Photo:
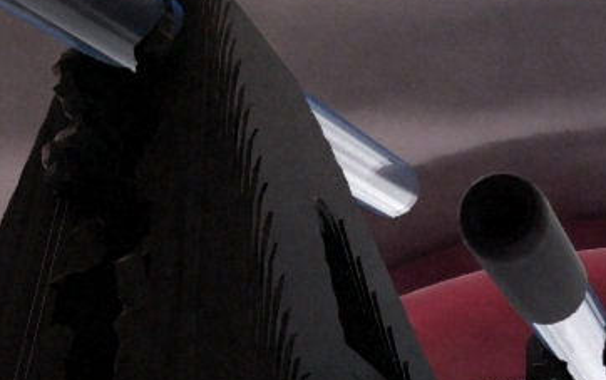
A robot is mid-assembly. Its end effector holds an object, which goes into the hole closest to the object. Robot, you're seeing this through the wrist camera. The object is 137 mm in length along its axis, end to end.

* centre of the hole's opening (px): [499, 211]
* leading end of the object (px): [391, 187]
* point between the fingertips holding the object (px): [192, 40]
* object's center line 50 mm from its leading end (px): [180, 57]
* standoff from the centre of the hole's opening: 12 mm
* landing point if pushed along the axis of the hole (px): [424, 229]
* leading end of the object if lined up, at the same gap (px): [470, 167]
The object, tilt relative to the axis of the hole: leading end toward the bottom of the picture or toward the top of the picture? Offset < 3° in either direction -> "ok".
up
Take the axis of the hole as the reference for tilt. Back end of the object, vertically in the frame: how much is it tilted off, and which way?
11°, down
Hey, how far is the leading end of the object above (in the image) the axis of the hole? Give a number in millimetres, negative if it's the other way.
-1
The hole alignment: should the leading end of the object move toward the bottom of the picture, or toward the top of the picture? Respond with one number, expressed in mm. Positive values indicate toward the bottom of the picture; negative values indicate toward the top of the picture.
-1
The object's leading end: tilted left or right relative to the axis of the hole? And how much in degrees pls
left, 1°
